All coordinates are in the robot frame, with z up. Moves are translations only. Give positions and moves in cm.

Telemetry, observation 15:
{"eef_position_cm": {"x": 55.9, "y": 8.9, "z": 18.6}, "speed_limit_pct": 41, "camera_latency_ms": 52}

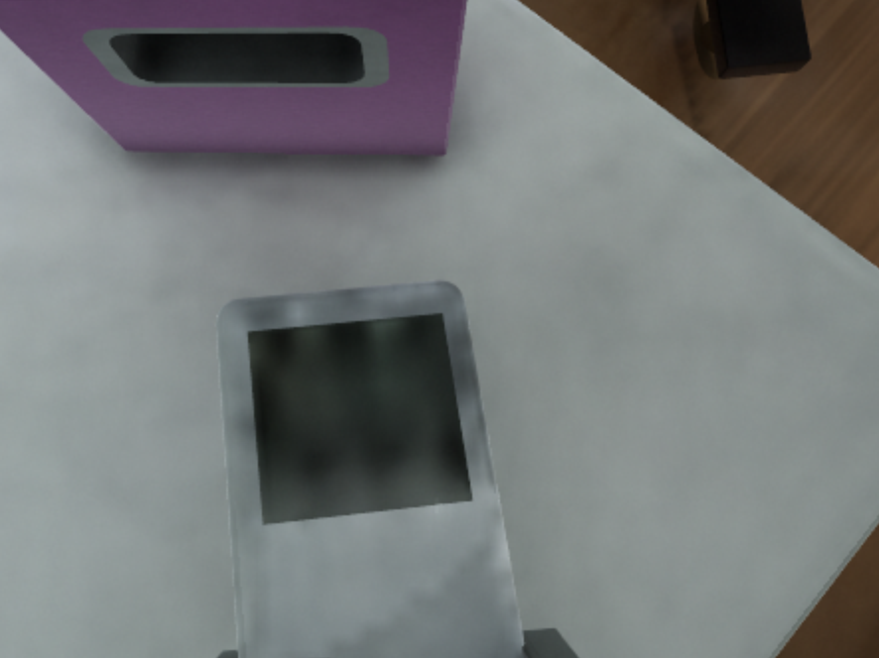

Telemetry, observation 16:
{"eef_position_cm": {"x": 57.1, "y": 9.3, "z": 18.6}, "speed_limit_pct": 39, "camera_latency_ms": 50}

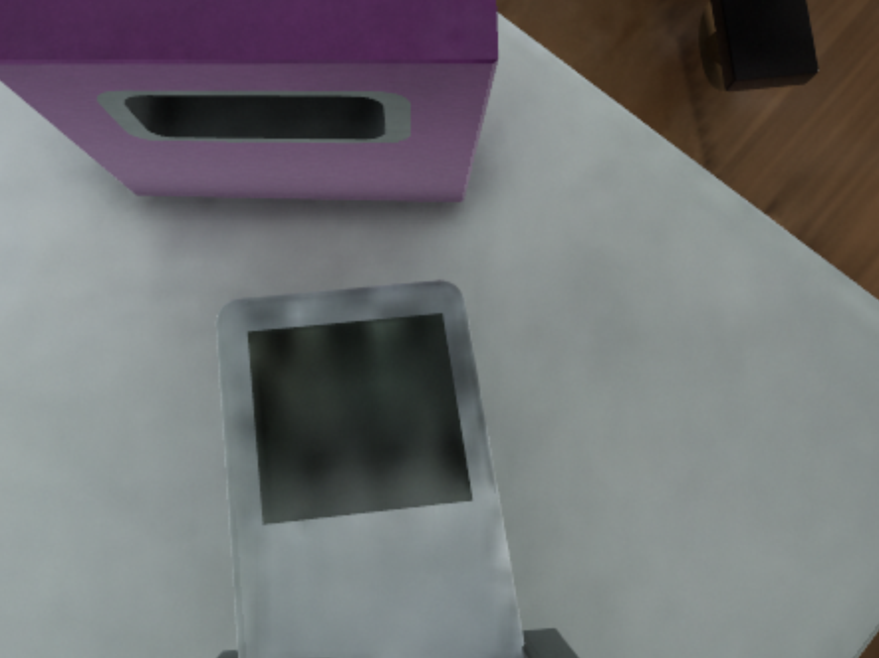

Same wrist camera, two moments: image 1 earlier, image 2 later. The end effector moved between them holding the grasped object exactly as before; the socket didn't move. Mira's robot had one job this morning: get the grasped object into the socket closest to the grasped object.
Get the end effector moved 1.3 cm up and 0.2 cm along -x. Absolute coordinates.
{"x": 56.9, "y": 9.3, "z": 19.9}
